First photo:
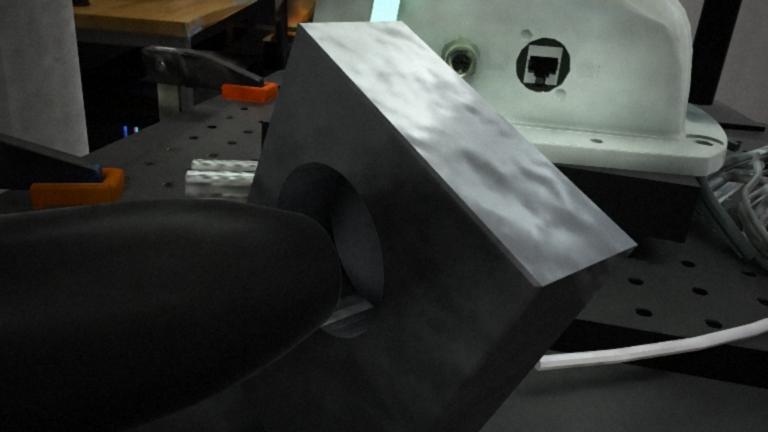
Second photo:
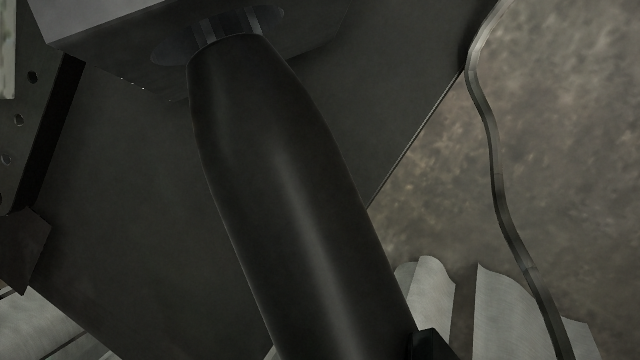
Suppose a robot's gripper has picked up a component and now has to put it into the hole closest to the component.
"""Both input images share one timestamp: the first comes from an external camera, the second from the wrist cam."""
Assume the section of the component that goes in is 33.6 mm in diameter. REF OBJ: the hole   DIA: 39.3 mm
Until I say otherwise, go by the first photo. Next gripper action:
Swing the component's tail end 3° down in the image and 7° farther from the camera, pivoting on its leading end. Move the component 2.8 mm up in the image and 4.0 mm closer to the camera. Then guide it straight in.
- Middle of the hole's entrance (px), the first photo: (324,251)
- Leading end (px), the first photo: (307,269)
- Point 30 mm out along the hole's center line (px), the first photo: (197,287)
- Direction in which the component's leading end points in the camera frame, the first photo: [0.69, -0.12, 0.71]
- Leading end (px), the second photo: (225,51)
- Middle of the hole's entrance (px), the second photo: (219,37)
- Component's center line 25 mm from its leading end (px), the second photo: (258,130)
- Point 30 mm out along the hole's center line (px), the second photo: (259,137)
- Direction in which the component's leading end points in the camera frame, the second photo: [-0.39, -0.92, 0.04]
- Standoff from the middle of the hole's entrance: 3.0 mm
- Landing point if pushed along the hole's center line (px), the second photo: (221,41)
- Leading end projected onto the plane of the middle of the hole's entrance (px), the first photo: (318,266)
